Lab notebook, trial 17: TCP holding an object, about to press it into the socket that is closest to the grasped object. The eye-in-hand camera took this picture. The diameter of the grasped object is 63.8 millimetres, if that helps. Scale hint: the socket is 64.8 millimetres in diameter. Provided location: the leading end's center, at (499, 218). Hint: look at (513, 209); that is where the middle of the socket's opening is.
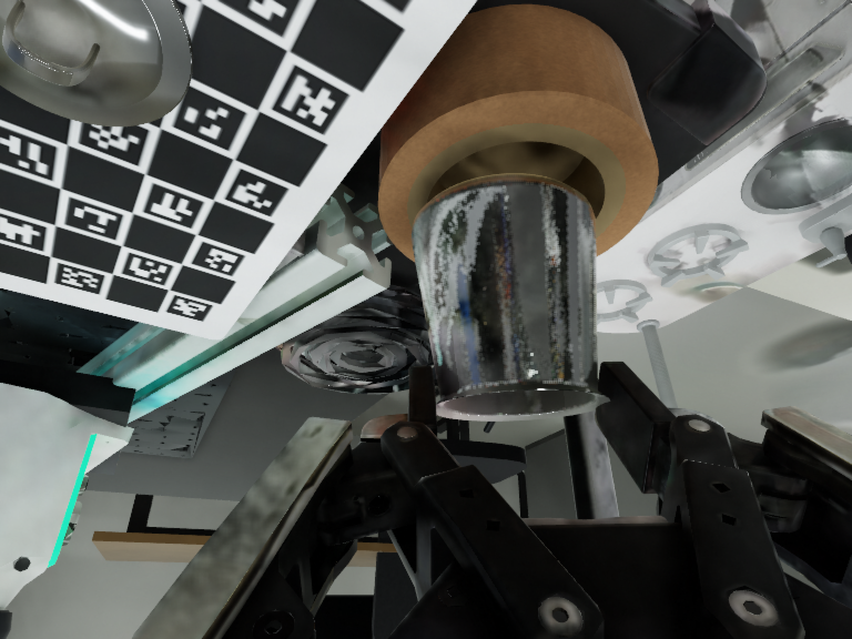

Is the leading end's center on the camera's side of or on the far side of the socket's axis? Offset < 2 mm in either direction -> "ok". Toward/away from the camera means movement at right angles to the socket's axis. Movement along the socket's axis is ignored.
camera's side

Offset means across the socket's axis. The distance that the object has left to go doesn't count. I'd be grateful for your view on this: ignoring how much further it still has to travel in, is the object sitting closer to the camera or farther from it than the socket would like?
closer

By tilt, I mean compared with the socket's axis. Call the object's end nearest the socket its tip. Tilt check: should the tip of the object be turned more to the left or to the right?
left

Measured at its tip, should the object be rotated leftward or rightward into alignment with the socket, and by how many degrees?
Leftward, 2°

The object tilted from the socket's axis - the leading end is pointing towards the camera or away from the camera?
towards

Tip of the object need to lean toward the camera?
No
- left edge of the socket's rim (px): (428, 222)
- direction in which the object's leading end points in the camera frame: [-0.02, -0.94, 0.34]
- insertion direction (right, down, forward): [-0.01, -0.87, 0.49]
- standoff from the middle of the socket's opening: 6.9 mm
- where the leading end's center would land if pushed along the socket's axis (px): (498, 203)
